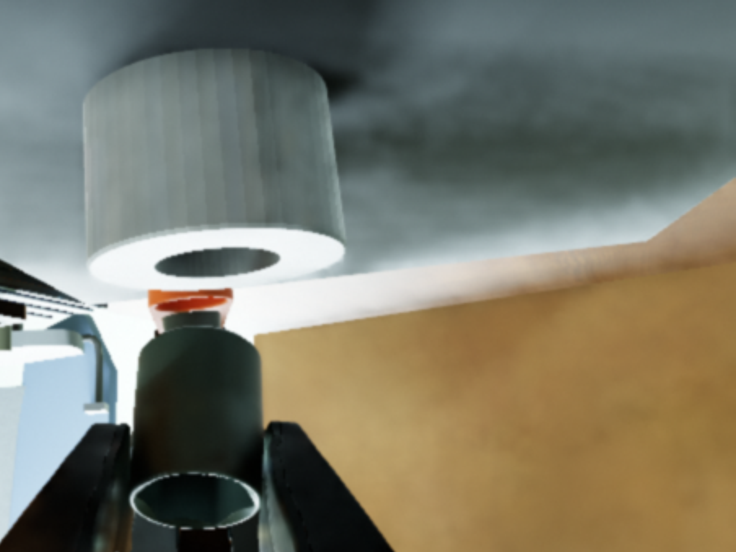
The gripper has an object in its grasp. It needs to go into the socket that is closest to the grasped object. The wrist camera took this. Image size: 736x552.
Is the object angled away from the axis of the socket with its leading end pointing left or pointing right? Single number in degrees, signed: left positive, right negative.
-4.4
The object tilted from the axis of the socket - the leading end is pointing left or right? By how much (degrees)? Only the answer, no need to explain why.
right, 4.4°
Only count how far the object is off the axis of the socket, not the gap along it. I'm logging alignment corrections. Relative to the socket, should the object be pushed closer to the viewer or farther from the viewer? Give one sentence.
It should be pushed farther from the viewer.
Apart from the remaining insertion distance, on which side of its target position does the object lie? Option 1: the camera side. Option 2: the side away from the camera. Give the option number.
1
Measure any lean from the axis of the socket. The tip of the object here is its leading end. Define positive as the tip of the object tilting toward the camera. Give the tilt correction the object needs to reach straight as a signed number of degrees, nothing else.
26.2
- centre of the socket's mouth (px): (217, 263)
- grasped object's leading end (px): (199, 358)
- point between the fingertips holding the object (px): (195, 472)
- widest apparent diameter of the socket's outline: 126 px
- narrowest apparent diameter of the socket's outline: 29 px
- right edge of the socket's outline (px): (280, 259)
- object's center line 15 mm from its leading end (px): (196, 468)
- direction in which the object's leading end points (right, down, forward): [0.01, -0.71, 0.70]
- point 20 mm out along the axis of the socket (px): (228, 405)
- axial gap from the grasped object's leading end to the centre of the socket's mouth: 14.2 mm
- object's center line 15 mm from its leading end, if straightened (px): (208, 480)
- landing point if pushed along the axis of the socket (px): (192, 253)
